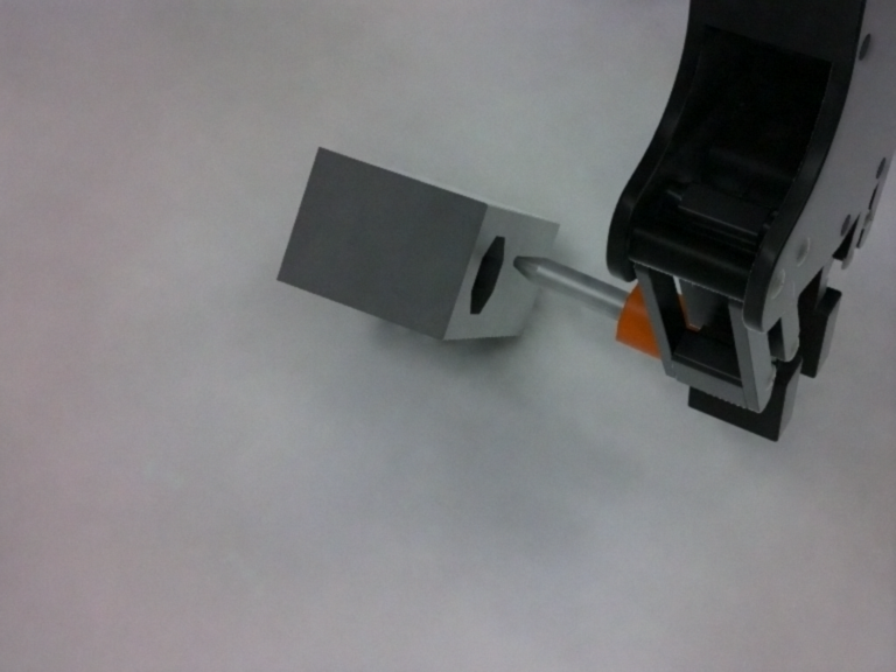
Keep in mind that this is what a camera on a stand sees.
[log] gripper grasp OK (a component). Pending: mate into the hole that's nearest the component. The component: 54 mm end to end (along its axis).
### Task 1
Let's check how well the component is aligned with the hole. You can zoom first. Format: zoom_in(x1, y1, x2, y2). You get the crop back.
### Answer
zoom_in(370, 120, 650, 400)
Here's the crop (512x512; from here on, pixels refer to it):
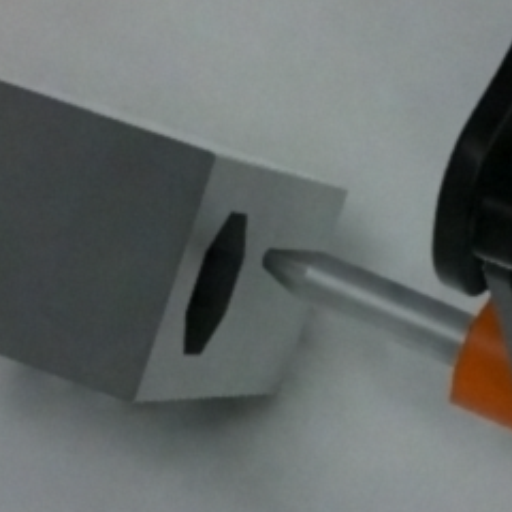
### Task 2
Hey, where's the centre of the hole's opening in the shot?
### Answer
(215, 284)
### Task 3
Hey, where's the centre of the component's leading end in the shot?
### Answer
(265, 256)
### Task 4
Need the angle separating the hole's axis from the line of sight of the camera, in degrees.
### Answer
75.3
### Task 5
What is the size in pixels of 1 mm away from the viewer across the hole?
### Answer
2.3
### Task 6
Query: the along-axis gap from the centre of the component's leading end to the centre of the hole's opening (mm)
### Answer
2
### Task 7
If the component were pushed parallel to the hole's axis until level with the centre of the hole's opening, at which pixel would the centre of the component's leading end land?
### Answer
(247, 250)
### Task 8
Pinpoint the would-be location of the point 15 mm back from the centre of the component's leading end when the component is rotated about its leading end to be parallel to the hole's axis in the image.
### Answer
(390, 300)
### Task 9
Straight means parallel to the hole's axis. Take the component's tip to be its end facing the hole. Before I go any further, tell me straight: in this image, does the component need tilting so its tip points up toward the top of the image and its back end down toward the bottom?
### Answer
No
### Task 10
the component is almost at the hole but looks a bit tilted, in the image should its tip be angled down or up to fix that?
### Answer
its tip should be angled down.
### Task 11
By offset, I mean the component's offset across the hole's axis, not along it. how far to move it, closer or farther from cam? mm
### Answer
closer, 8 mm
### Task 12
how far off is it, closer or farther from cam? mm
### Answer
farther, 8 mm
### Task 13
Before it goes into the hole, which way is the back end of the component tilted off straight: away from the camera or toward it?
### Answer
The back end is tilted 3.6° toward the camera.
